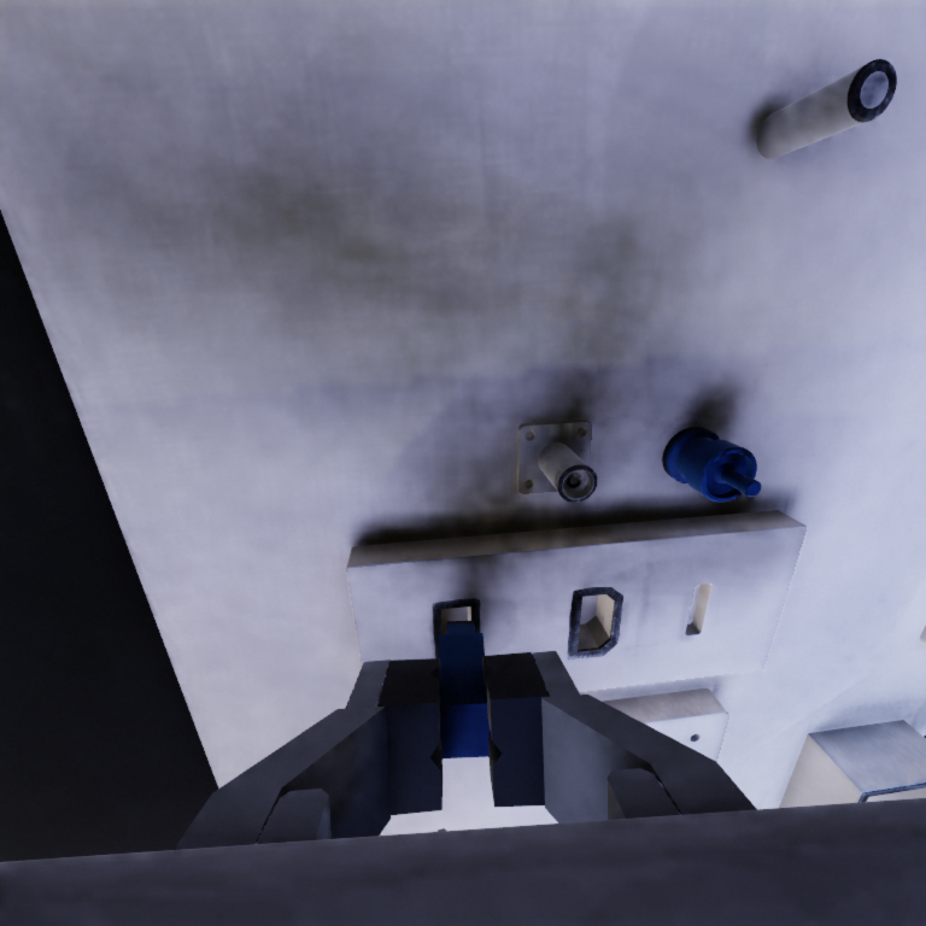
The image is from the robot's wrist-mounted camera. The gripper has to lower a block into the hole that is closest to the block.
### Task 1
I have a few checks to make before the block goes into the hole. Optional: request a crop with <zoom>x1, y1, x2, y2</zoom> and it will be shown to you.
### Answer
<zoom>270, 490, 600, 820</zoom>
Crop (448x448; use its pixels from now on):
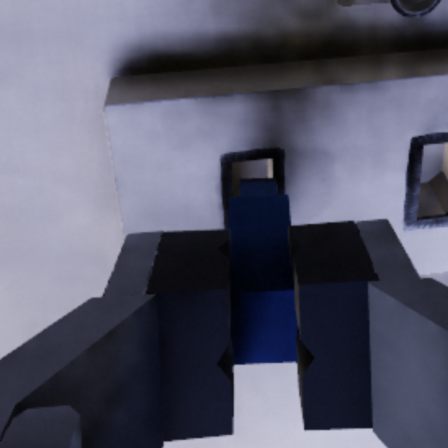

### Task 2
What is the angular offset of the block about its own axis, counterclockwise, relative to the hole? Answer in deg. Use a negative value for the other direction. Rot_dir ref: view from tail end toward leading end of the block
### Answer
-2

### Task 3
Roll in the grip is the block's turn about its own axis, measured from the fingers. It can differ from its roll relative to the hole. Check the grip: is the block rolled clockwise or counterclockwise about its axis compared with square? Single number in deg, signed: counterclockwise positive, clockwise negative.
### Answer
-1

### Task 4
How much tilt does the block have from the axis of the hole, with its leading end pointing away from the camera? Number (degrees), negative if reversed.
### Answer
20

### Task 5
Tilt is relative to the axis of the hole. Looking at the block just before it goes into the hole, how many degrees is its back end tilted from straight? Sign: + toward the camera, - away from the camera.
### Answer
+20°

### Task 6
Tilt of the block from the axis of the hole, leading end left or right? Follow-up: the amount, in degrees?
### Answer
Right, 3°

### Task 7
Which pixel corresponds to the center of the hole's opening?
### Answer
(254, 201)

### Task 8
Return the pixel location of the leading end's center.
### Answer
(259, 229)

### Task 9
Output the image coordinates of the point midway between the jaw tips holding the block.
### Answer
(260, 268)

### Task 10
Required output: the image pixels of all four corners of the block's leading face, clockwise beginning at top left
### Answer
(239, 178), (276, 177), (278, 279), (242, 280)

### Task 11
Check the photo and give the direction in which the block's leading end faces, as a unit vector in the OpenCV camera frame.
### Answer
[-0.02, -0.02, 1.00]

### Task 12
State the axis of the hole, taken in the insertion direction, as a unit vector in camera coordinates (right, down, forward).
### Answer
[-0.11, -0.36, 0.93]

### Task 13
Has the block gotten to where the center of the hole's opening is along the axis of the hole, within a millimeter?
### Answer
No

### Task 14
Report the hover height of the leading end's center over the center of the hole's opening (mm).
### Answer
6.8 mm

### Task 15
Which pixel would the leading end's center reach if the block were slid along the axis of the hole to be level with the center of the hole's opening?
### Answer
(255, 200)

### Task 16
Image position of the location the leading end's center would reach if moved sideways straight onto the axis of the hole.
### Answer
(257, 230)
